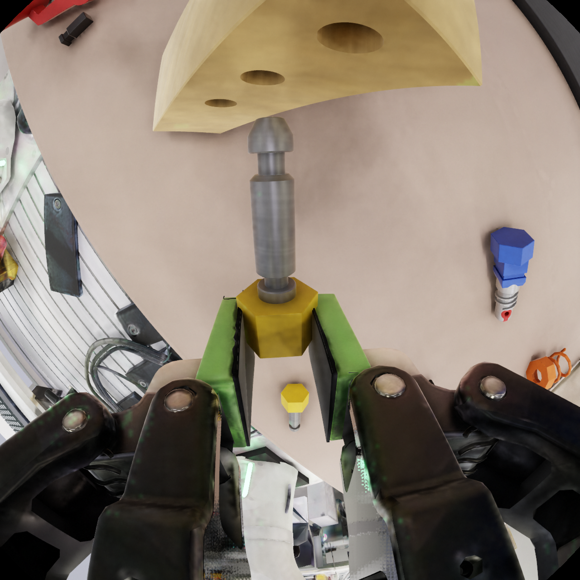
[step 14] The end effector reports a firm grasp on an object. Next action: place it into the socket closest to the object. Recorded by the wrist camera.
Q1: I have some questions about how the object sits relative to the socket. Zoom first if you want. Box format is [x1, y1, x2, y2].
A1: [150, 0, 450, 300]
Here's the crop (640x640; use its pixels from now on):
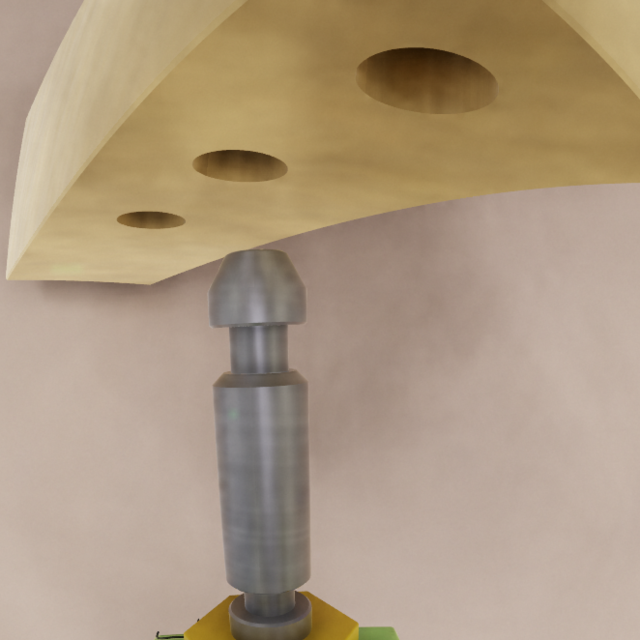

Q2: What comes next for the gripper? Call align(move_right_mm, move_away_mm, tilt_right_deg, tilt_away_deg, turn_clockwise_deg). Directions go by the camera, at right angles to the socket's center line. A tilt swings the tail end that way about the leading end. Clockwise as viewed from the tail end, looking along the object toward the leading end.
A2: align(-2.6, 8.4, -7, -5, 0)
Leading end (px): [256, 252]
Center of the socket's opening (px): [239, 167]
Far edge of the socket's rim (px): [239, 181]
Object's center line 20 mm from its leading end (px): [262, 439]
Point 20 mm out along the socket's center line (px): [224, 325]
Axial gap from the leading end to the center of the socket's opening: 13 mm
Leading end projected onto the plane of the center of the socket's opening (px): [267, 142]
